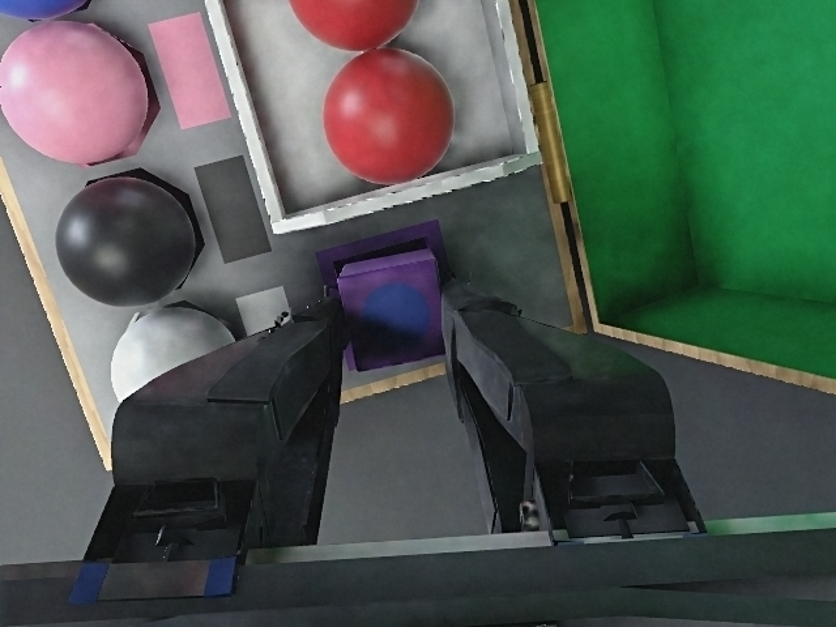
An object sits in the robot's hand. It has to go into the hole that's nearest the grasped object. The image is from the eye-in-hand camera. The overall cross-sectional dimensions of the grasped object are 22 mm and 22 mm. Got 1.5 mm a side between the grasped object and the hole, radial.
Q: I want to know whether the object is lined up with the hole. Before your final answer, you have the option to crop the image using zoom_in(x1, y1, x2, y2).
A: zoom_in(300, 220, 500, 420)
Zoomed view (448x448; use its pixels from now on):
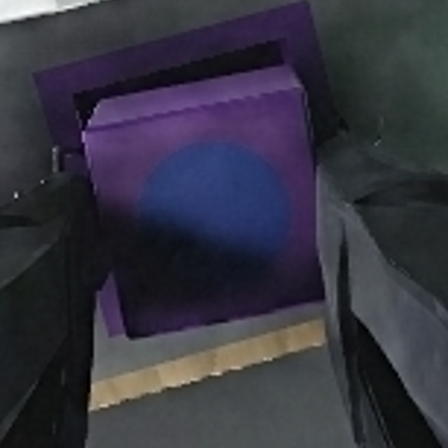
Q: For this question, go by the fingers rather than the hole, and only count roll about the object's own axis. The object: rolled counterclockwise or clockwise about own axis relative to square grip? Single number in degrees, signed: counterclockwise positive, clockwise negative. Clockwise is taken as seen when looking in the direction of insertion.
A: 8
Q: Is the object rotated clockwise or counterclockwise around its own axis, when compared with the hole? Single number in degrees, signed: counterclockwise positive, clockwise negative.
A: -3
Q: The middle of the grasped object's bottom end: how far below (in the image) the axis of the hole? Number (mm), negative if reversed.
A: -0.1
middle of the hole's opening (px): (207, 171)
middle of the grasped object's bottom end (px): (213, 177)
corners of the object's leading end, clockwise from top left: (95, 100), (292, 62), (327, 253), (135, 289)
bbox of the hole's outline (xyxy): [70, 38, 337, 301]
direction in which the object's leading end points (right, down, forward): [-0.04, -0.19, 0.98]
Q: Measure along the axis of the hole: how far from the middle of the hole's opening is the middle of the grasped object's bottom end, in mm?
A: Hard to tell when looking along the axis: about 1 to 20 mm. A side view would help.
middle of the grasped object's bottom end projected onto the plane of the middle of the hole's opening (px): (208, 170)
